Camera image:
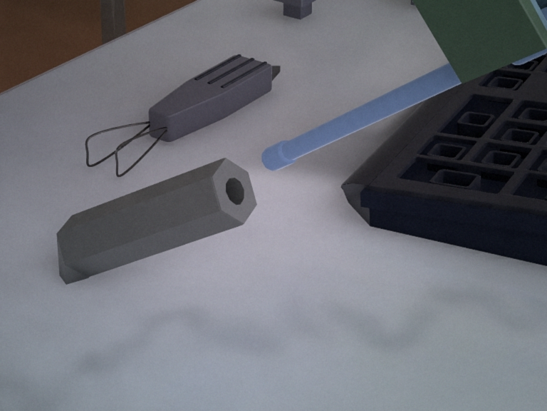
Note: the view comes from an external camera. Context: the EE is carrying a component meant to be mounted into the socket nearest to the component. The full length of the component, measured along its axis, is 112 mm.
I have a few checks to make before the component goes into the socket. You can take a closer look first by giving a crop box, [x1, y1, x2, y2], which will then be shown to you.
[150, 60, 370, 280]
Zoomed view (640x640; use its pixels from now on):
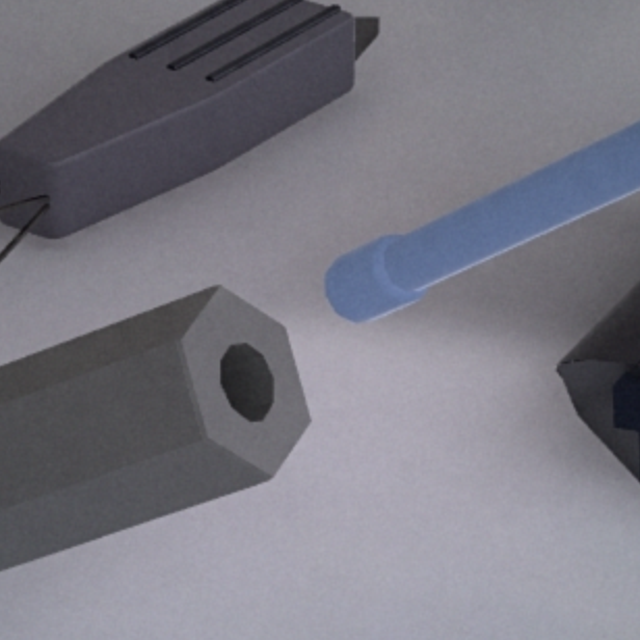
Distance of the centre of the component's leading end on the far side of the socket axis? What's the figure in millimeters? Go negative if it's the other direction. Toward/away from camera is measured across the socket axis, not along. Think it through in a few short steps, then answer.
Leading end at (349, 292), socket at (247, 381)
Gap along the axis ≈ 16.7 mm
Pushed straight in, it lands at (213, 342)
Its miss has a component of 19.1 px to the near side
Scale that way ≈ 6.36 px/mm
Offset = 19.1 / 6.36 = 3.0 mm
Answer: -3.0
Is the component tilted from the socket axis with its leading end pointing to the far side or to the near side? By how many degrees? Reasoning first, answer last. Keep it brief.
If it were straight, the component would be seen about 55° from end-on
It's seen about 48° from end-on
Its back end leans 55 - 48 = 7° to the near side, so its leading end points to the far side
Answer: 7° to the far side
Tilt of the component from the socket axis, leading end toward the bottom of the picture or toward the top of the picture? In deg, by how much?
5° down
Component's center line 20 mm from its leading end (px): (496, 216)
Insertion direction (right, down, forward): [-0.77, 0.26, 0.58]
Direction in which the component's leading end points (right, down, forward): [-0.66, 0.32, 0.68]
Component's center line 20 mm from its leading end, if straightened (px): (521, 229)
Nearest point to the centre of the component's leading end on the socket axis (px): (383, 332)
